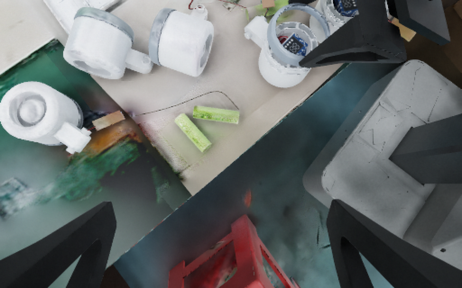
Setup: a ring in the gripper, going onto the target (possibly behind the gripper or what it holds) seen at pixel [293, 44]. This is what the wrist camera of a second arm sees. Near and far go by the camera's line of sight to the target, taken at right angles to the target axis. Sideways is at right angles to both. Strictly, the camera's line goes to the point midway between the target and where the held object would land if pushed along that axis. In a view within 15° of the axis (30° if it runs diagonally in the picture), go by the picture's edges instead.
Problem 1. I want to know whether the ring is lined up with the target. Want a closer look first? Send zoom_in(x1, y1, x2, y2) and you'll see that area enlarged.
zoom_in(230, 0, 340, 110)
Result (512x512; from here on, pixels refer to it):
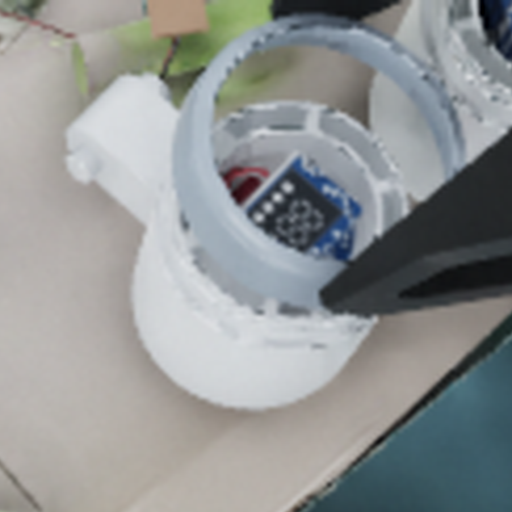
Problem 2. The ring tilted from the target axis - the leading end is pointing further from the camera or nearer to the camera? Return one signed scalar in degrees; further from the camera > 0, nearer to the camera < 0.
-3
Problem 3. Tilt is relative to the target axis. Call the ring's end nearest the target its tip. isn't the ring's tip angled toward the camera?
yes
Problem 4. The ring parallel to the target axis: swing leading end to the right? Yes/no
Yes
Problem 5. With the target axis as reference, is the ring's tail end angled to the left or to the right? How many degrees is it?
Right, 5°
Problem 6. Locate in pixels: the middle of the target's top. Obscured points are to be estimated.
(293, 209)
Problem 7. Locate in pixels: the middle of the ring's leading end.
(312, 172)
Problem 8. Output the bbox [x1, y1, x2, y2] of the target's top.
[174, 99, 409, 322]
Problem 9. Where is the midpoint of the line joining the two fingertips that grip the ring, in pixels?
(315, 163)
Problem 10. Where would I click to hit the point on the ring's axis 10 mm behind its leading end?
(331, 145)
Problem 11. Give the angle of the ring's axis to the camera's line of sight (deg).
36°
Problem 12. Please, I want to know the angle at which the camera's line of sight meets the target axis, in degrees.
31°
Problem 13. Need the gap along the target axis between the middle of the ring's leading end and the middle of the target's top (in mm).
15.3 mm
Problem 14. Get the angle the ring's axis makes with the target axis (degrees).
6°
